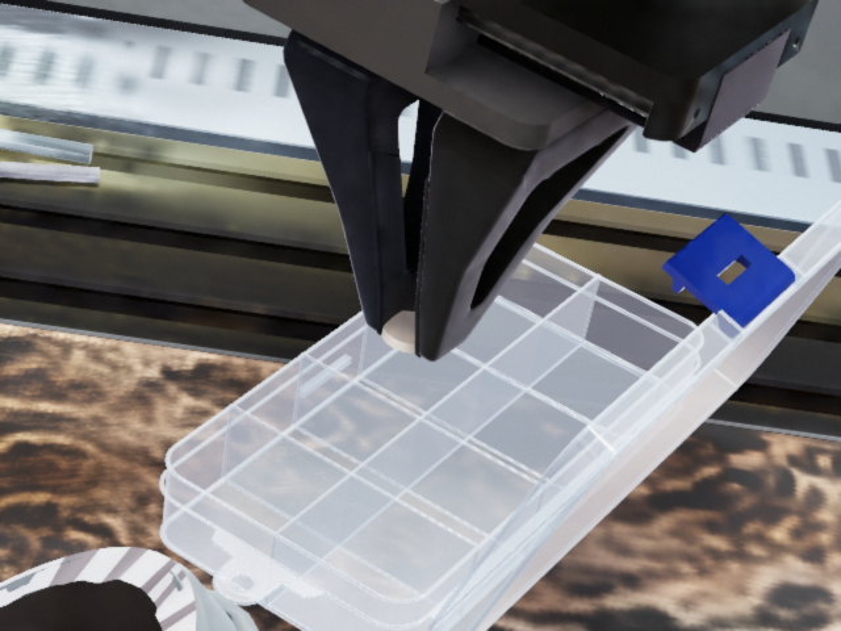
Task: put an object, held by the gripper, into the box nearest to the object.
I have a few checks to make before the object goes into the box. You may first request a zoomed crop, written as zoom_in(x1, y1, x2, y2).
zoom_in(280, 160, 580, 460)
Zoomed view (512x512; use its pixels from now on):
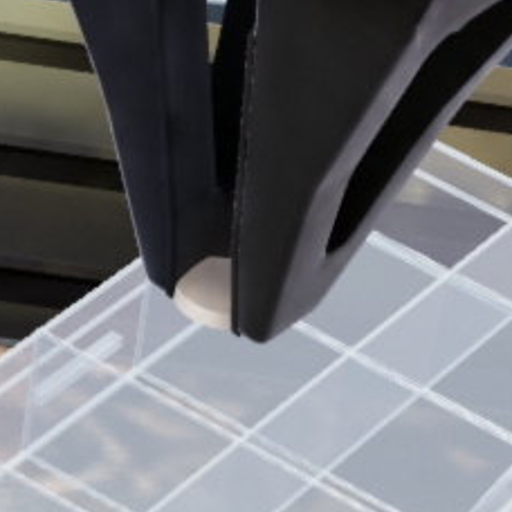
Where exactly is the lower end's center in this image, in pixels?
[217, 308]
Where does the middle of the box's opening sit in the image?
[195, 342]
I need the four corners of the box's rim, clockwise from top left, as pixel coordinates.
[43, 330], [153, 252], [344, 354], [239, 437]
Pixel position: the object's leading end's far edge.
[222, 281]
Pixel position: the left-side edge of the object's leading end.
[171, 298]
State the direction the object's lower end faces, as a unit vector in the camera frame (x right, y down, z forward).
[-0.18, 0.80, 0.57]
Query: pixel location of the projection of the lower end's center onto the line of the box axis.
[197, 330]
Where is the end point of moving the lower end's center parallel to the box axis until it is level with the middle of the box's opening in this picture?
[215, 319]
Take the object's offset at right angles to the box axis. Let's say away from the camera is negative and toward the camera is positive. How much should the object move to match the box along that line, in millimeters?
+6 mm
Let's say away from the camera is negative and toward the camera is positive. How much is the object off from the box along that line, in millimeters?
-6 mm
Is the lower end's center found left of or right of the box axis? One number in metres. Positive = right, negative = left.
0.002
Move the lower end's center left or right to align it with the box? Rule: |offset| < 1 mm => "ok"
left
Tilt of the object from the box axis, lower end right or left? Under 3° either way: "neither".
neither
